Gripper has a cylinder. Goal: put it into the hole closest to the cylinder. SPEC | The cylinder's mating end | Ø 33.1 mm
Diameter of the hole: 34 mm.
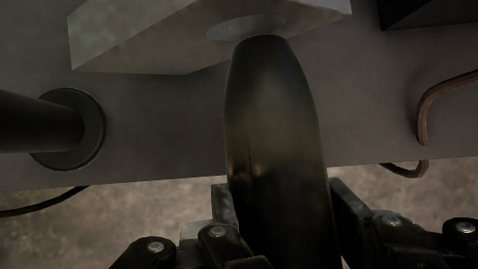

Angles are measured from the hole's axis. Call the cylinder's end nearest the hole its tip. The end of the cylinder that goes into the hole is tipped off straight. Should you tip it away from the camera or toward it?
toward
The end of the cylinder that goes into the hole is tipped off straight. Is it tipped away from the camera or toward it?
away
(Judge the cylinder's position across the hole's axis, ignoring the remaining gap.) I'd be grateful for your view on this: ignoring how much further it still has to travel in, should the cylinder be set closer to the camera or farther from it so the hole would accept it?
closer
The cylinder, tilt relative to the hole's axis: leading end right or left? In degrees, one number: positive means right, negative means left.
+2
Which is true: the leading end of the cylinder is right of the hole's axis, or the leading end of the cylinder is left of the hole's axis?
Right
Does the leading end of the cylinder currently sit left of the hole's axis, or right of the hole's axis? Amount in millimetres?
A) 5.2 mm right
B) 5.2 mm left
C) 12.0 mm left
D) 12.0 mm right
A
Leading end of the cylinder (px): (260, 46)
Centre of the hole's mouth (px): (245, 28)
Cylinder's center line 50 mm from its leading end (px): (273, 156)
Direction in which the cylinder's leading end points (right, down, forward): [-0.05, -0.94, 0.34]
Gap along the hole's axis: 6.4 mm
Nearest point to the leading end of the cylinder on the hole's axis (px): (247, 43)
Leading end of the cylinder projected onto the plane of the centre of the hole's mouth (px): (258, 32)
